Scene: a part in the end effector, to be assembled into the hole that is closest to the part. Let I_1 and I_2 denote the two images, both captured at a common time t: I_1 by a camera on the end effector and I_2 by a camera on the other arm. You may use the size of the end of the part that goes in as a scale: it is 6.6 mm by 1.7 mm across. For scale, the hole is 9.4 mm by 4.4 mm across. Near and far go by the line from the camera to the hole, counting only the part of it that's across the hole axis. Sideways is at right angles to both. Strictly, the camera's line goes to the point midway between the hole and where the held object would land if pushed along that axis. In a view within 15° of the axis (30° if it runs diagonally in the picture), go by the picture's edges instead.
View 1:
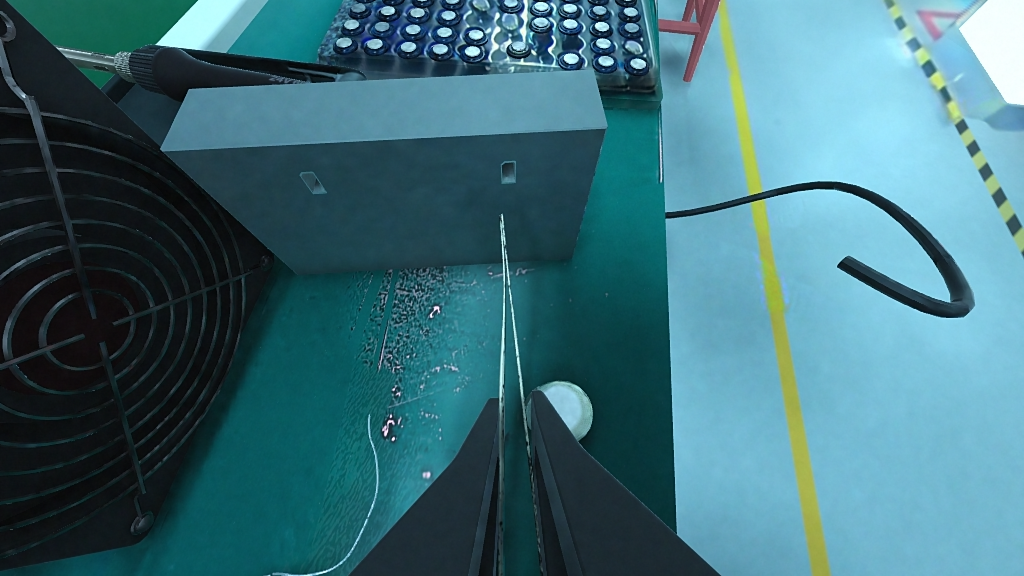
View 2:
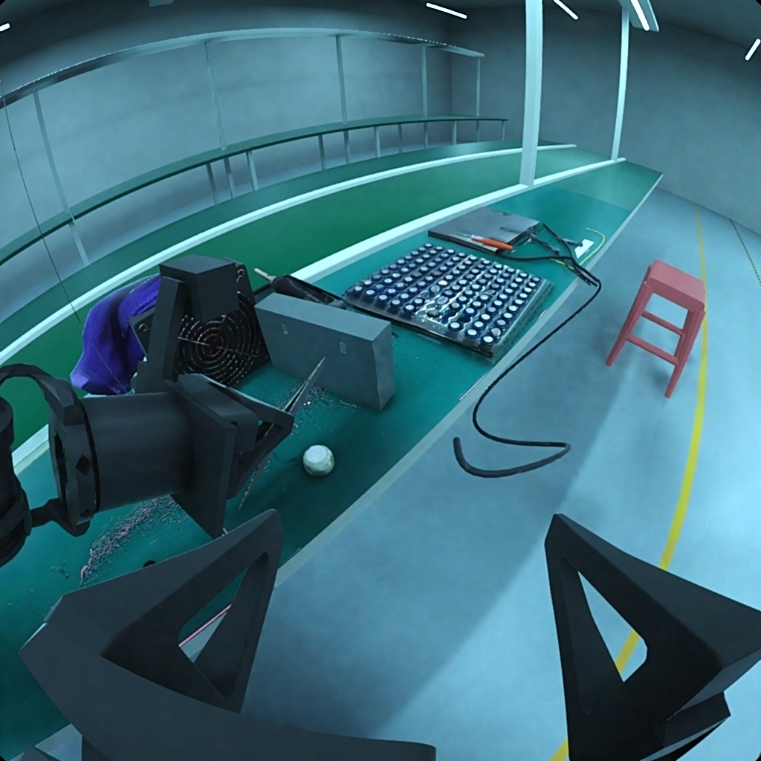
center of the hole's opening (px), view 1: x=508, y=172
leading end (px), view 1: x=501, y=217
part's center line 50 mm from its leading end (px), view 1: x=510, y=375
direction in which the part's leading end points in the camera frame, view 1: [-0.06, -0.98, 0.17]
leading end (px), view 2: x=325, y=359
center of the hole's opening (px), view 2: x=342, y=347
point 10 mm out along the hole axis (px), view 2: x=335, y=354
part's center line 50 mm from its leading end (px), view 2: x=291, y=410
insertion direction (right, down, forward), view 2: [0.51, -0.61, 0.61]
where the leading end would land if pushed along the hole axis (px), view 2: x=339, y=346
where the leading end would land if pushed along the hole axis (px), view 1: x=498, y=172

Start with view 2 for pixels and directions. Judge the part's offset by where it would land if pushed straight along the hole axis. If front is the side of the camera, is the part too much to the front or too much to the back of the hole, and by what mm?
Too much to the back, 2.0 mm.

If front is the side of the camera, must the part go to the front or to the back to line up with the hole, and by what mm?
To the front, 2.0 mm.

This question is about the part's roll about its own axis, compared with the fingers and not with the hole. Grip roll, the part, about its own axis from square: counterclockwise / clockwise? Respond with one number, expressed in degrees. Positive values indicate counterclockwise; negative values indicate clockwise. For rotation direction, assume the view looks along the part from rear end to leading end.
1.6

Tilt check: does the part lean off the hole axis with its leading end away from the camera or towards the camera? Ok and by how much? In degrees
towards, 12.6 degrees

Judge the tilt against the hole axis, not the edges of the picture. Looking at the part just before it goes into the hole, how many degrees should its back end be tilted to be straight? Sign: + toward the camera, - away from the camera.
+12.6°

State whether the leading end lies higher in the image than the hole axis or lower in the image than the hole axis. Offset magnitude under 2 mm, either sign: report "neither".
higher
